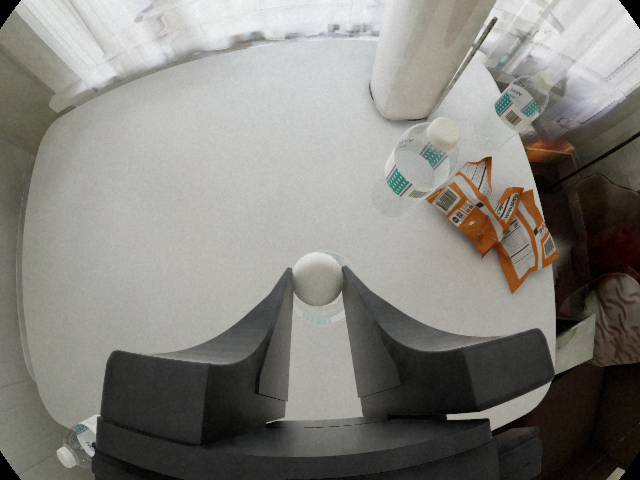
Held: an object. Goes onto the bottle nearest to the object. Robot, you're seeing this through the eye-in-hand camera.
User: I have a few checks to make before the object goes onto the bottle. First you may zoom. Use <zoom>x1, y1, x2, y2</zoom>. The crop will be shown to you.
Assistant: <zoom>250, 220, 350, 320</zoom>
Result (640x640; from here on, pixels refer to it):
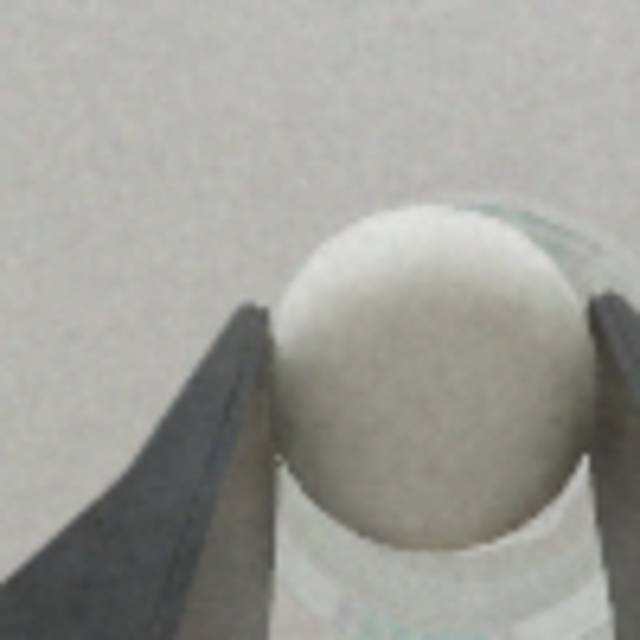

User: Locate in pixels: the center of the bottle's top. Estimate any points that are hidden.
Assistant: (482, 442)

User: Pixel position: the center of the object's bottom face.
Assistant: (430, 365)

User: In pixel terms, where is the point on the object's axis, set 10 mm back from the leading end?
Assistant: (434, 396)

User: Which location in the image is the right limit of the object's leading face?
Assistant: (590, 363)

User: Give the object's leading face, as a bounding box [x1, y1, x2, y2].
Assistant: [268, 206, 590, 516]

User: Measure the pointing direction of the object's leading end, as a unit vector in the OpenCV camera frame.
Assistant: [-0.05, -0.12, 0.99]

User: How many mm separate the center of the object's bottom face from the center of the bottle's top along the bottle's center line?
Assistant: Unclear when looking along the axis: probably 12 to 30 mm. A side view would settle it.

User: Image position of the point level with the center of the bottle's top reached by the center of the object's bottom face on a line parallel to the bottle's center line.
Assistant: (430, 369)

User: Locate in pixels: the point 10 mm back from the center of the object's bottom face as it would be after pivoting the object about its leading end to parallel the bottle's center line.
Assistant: (429, 362)

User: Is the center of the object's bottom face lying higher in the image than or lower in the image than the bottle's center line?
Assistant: Higher

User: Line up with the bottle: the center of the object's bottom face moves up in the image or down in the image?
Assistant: Down

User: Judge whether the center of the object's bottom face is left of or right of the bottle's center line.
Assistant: Left

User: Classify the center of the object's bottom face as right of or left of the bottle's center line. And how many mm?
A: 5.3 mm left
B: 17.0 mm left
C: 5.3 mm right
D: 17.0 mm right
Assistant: A

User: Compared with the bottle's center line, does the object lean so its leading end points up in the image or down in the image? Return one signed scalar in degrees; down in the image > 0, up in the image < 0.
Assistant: -16

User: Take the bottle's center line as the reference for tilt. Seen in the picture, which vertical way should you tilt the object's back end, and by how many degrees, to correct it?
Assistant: Up, 16°

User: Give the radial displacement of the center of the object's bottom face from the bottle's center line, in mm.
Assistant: 9.1 mm
